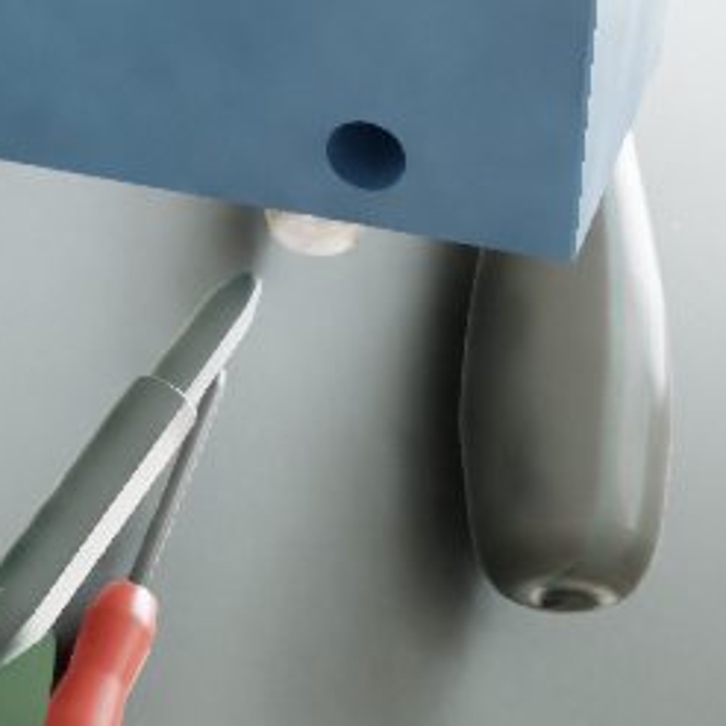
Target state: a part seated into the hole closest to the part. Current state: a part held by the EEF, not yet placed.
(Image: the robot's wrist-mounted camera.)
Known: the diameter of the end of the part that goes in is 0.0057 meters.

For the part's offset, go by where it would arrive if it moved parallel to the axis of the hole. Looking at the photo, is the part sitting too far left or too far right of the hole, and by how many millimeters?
Too far left, 3.2 mm
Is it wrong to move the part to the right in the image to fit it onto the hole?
No
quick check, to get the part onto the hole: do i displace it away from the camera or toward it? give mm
toward the camera, 6.4 mm
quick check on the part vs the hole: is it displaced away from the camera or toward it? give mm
away from the camera, 6.4 mm
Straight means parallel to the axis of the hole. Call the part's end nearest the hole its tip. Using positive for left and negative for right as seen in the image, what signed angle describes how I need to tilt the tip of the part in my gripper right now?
6°
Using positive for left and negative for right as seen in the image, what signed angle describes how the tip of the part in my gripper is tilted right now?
-6°
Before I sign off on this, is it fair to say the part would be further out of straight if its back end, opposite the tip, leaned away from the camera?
Yes
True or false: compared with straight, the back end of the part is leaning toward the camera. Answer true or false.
false
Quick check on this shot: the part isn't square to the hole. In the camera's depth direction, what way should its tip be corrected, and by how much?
Away from the camera, 19°
